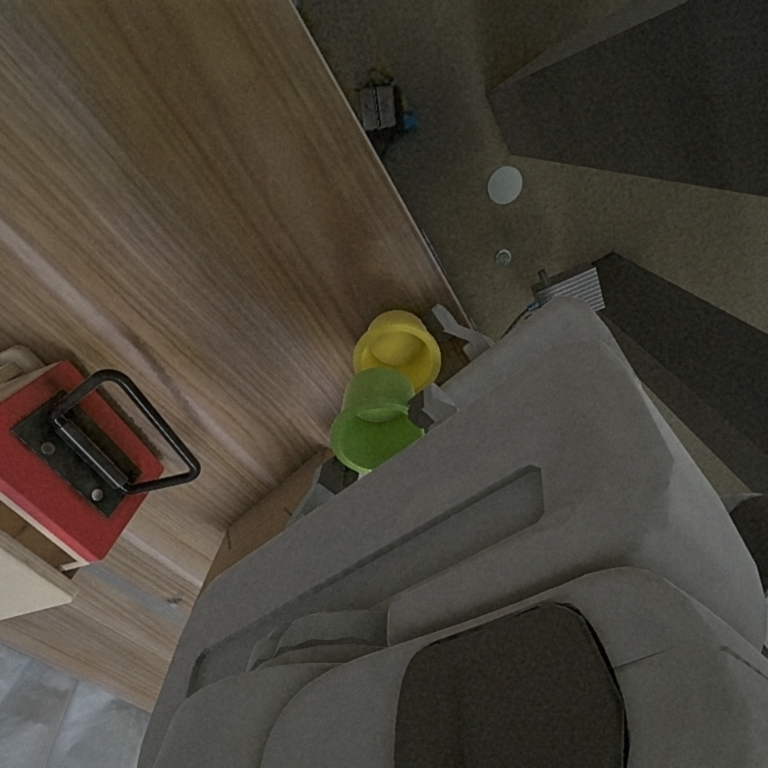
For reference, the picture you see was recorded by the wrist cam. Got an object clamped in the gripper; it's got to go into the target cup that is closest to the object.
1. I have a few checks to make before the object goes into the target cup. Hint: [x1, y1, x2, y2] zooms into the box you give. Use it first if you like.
[300, 250, 510, 460]
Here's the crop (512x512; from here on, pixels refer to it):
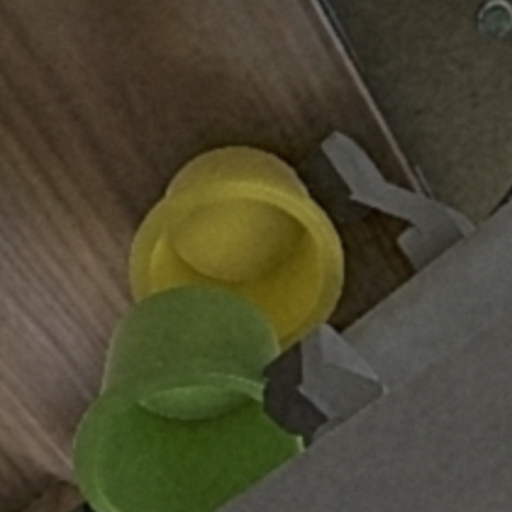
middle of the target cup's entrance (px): (236, 277)
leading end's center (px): (193, 355)
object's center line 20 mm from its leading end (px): (196, 411)
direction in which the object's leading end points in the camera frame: [-0.03, -0.58, 0.81]
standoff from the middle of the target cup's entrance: 29.1 mm
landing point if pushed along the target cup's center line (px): (197, 292)

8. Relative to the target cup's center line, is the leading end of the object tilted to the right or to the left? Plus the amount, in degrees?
left, 3.5°

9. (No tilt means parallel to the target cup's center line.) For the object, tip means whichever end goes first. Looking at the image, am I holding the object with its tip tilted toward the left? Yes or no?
Yes

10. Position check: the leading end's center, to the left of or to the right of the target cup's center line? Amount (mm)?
left, 9.8 mm

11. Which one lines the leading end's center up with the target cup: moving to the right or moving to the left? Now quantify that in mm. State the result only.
right, 9.8 mm

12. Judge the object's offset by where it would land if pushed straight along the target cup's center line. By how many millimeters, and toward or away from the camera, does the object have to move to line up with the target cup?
4.9 mm toward the camera.

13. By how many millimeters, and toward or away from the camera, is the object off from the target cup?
4.9 mm away from the camera.

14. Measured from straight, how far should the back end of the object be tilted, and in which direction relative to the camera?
3.5°, toward the camera

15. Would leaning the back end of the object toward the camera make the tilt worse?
No
